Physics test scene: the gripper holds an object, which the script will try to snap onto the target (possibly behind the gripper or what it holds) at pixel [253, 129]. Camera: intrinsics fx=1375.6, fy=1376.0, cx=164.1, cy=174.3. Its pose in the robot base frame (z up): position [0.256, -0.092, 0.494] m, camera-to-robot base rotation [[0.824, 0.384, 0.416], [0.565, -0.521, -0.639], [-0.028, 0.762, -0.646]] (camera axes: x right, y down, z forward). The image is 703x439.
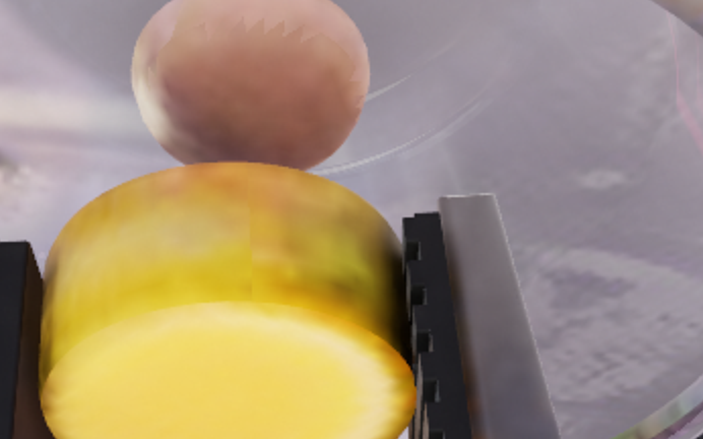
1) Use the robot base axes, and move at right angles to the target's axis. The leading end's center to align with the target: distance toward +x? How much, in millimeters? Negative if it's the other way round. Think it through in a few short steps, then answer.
Move to the right ≈ 2.9 mm, along [0.80, 0.60, 0.00]
Move away from the viewer ≈ 2.2 mm, along [0.60, -0.80, 0.00]
x: 2.9 × 0.8 + 2.2 × 0.6 = 3.6 mm
Answer: 3.6
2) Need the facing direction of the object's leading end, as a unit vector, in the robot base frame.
[0.01, -0.01, -1.00]
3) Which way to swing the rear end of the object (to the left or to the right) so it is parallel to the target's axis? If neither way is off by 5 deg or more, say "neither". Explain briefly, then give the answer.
Leading end at x=224, y=272
10 mm back along its center line: x=224, y=367
If it were straight, that would be at x=224, y=368
The difference has a component of 0.3 px to the left
At about 11.84 px/mm, that's 0.3 / 11.84 = 0.0 mm
Its rear end leans asin(0.0 / 10) = 0° that way
Answer: neither
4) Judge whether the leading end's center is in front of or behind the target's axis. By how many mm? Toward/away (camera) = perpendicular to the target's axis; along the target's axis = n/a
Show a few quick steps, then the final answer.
Leading end at x=224, y=272, target at x=253, y=129
Gap along the axis ≈ 19.2 mm
Pushed straight on, it lands at x=224, y=114
Its miss has a component of 15.3 px toward the viewer
Scale that way ≈ 6.84 px/mm
Offset = 15.3 / 6.84 = 2.2 mm
Answer: 2.2 mm in front
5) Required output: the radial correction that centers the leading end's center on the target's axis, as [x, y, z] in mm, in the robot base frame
[3.6, 0.0, 0.0]
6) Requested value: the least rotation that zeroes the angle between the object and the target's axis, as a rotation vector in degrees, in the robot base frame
[0, 0, 0]
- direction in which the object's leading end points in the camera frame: [0.03, -0.76, 0.65]
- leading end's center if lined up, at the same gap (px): x=256, y=287
